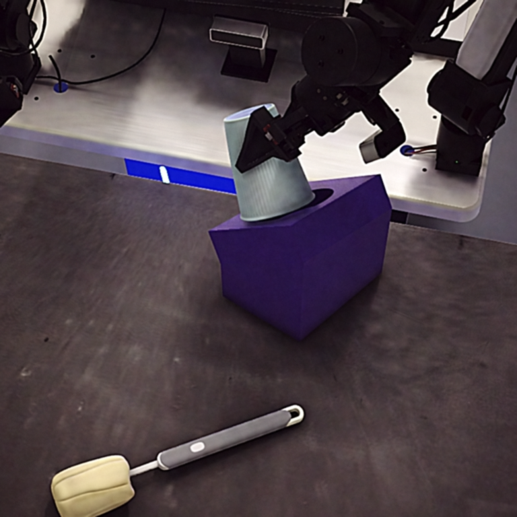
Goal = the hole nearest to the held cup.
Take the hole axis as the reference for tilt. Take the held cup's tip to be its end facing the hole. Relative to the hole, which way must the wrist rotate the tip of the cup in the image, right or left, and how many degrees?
Right, 3 degrees
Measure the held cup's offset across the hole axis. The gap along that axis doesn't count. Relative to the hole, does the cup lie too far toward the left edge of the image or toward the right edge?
It lies too far toward the left edge.
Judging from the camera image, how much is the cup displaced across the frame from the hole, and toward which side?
17.2 mm toward the left
